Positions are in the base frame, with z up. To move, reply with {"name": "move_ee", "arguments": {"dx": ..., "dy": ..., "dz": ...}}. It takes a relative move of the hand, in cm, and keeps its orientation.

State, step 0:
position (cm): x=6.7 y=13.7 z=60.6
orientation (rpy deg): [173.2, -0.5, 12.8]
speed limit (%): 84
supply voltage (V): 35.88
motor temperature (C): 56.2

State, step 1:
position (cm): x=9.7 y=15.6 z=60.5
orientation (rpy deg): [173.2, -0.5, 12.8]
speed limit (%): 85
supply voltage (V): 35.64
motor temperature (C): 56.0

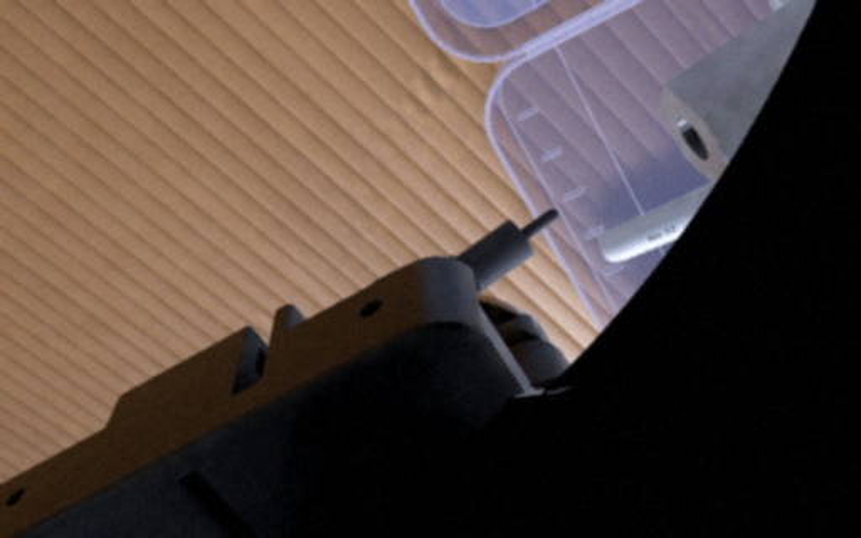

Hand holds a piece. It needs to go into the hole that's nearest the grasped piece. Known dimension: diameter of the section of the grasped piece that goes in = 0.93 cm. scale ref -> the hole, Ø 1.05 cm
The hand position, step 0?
x=6.7 y=13.7 z=60.6

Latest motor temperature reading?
56.0 C
